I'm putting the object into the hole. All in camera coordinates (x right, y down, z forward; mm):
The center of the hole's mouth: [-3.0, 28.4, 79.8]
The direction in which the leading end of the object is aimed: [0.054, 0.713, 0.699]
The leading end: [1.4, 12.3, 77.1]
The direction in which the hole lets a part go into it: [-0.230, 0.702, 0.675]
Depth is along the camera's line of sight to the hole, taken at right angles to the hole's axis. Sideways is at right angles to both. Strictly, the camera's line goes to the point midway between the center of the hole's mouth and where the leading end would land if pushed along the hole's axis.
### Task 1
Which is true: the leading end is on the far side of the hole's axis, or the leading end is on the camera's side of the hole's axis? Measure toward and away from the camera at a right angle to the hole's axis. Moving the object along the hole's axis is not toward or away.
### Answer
far side
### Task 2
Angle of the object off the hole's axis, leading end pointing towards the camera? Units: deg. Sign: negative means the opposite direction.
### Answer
-6
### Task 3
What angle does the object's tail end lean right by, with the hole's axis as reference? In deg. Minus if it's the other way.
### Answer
-15
